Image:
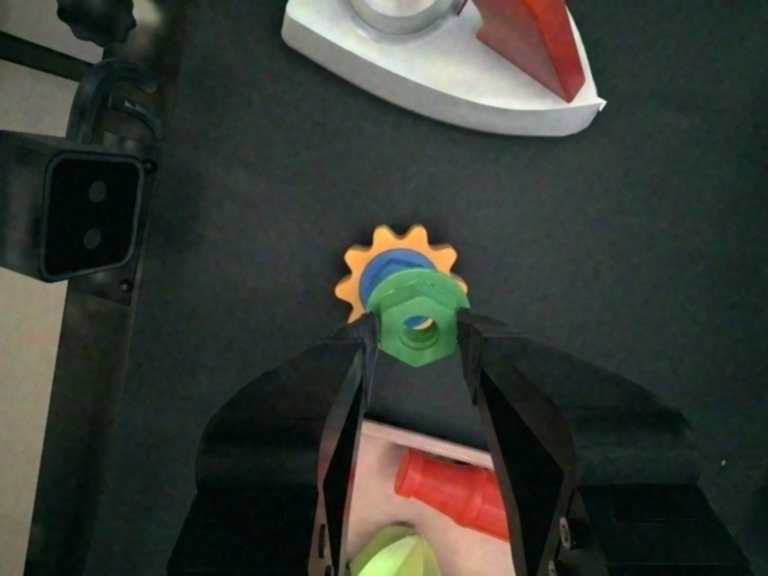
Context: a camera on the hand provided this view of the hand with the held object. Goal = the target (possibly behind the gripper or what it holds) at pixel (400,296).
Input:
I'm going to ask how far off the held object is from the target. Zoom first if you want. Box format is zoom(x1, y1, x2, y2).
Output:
zoom(300, 180, 500, 380)
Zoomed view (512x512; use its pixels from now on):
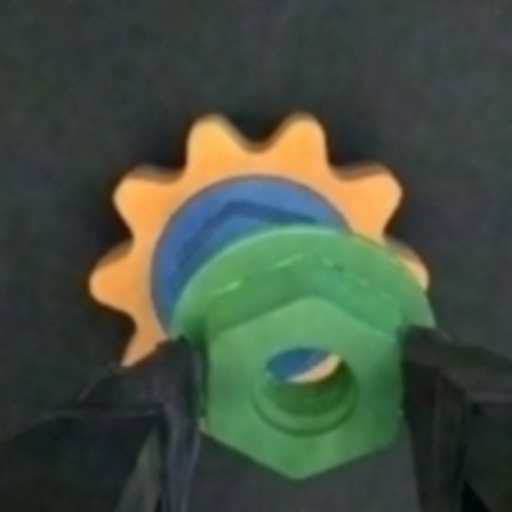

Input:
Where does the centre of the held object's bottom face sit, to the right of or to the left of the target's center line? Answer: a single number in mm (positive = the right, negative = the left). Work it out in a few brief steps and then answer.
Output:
Leading end at (301, 339), target at (257, 298)
Gap along the axis ≈ 23.9 mm
Pushed straight on, it lands at (294, 294)
Its miss has a component of 37.0 px to the right
Scale that way ≈ 6.65 px/mm
Offset = 37.0 / 6.65 = 5.6 mm
Final answer: 5.6

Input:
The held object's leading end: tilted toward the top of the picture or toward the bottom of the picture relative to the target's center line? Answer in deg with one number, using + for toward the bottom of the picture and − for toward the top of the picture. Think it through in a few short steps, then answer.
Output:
Leading end at (301, 339)
10 mm back along its center line: (303, 382)
If it were straight, that would be at (304, 362)
The difference has a component of 21.0 px toward the bottom of the picture
At about 7.76 px/mm, that's 21.0 / 7.76 = 2.7 mm
Its tail end leans asin(2.7 / 10) = 16° that way, so its leading end points toward the top of the picture
Final answer: -16

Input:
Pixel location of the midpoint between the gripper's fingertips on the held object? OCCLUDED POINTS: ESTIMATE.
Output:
(295, 350)
